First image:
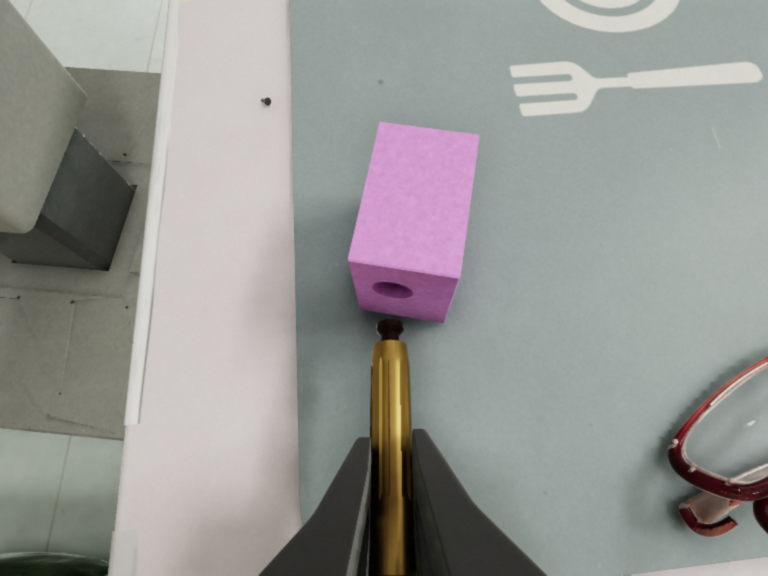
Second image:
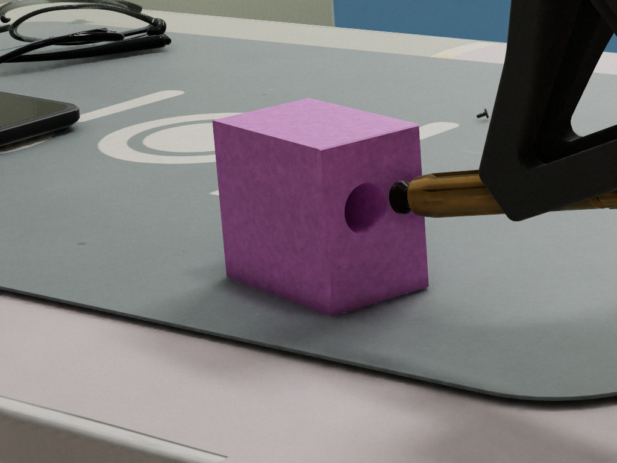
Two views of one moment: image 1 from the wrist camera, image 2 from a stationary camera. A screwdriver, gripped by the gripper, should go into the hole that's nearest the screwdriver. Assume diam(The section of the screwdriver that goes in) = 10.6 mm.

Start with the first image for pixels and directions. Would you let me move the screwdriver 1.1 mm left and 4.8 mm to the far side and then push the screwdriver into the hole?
No. Tilt the screwdriver's rear end 9.9° left and 11.7° to the far side, pivoting on its leading end. Then make that move, and guide it straight in.
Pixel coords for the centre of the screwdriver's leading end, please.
(389, 324)
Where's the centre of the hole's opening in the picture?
(392, 290)
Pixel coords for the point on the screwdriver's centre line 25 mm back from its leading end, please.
(390, 411)
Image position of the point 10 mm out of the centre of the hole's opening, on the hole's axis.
(386, 321)
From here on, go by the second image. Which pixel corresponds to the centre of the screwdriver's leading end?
(399, 197)
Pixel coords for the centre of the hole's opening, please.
(365, 208)
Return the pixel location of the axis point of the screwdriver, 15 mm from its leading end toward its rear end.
(446, 194)
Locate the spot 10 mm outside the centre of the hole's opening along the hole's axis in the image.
(390, 216)
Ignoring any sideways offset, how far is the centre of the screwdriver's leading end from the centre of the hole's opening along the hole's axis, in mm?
12.2 mm
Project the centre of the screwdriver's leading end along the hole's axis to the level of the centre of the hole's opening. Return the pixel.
(368, 188)
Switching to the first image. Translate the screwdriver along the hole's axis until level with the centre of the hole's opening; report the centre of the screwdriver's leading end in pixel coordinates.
(397, 285)
